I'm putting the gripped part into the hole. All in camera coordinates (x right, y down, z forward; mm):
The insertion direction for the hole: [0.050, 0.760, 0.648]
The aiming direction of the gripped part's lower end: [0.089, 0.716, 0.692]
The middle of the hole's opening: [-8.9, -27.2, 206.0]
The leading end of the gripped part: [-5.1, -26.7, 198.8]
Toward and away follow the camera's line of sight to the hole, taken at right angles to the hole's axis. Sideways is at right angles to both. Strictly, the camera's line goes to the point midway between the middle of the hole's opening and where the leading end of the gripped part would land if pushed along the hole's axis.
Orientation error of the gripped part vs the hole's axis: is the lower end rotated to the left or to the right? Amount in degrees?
2° right

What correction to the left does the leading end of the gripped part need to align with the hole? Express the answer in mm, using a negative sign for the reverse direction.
+4

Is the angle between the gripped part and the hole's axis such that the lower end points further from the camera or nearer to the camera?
further

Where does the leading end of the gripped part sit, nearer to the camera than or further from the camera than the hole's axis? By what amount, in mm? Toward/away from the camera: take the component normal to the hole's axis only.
6 mm nearer
